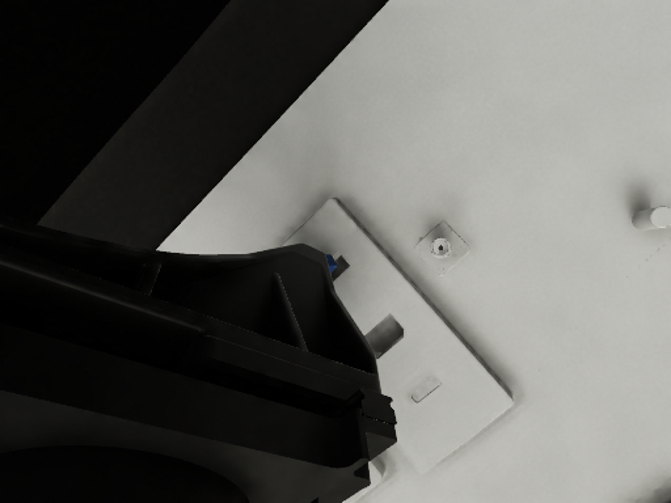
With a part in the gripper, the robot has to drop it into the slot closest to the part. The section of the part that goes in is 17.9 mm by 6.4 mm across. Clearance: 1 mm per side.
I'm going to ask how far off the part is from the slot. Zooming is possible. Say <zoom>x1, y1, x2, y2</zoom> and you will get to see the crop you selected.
<zoom>250, 190, 390, 330</zoom>
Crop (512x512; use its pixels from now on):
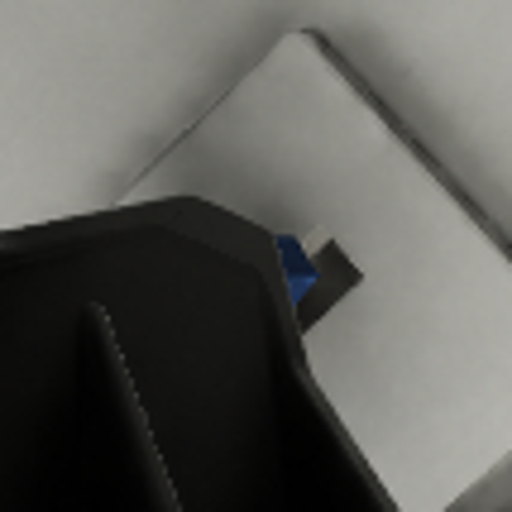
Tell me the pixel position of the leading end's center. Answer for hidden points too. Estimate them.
(268, 304)
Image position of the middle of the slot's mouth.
(284, 305)
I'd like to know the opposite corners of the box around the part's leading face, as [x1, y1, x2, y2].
[220, 235, 319, 370]
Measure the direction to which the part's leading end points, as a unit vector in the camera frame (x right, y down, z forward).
[0.70, 0.02, 0.71]
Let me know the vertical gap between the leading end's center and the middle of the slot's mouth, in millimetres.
5.0 mm
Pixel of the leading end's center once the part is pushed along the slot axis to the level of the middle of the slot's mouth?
(281, 302)
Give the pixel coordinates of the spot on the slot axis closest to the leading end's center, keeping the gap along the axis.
(271, 307)
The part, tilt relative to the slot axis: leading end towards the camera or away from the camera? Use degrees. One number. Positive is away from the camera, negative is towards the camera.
-28
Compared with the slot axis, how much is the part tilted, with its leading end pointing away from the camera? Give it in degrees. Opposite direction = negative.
-28
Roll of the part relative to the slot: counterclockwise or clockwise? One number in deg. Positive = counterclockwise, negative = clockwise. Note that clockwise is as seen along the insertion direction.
0
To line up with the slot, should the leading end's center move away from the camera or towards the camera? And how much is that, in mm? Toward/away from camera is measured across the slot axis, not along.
Towards, 0.3 mm
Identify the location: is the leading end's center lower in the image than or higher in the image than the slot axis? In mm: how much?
Higher, 0.4 mm
